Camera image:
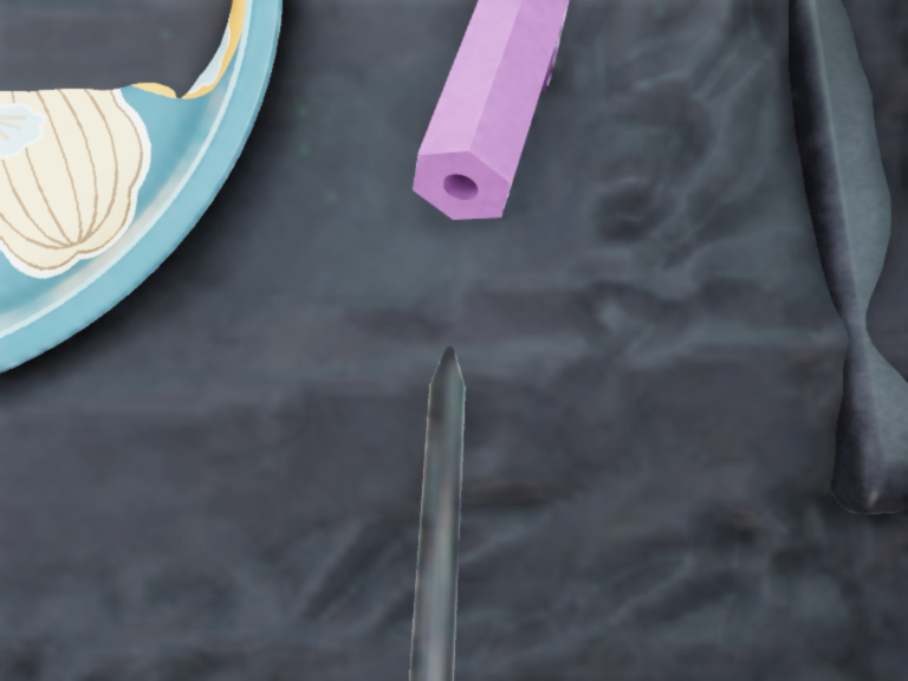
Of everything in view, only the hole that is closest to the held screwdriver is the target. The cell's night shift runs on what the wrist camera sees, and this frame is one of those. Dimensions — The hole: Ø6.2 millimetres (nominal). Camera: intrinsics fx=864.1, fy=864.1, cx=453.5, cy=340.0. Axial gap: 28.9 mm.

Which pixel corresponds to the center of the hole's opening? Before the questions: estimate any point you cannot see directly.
(460, 187)
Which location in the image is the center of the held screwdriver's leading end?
(449, 349)
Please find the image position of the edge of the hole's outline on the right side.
(478, 193)
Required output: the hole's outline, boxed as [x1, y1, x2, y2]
[442, 174, 478, 199]
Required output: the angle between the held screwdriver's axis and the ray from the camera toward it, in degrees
53
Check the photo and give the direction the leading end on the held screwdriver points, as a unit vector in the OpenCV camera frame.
[0.04, -0.80, 0.61]
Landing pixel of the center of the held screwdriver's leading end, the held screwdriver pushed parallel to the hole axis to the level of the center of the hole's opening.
(494, 208)
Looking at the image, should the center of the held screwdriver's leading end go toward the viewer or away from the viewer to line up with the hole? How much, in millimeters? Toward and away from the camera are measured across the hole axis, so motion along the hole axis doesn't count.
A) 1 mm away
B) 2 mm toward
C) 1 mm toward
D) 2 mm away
B
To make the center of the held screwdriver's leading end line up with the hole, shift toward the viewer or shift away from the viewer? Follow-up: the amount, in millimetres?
2 mm toward
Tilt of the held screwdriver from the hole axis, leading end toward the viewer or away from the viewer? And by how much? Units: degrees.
9° away
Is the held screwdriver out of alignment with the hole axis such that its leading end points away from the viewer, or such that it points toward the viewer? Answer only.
away
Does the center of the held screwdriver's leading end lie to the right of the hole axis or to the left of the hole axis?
right
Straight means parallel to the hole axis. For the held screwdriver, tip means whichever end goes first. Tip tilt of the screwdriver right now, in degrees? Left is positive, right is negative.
+11°
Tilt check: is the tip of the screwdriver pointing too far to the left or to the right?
left
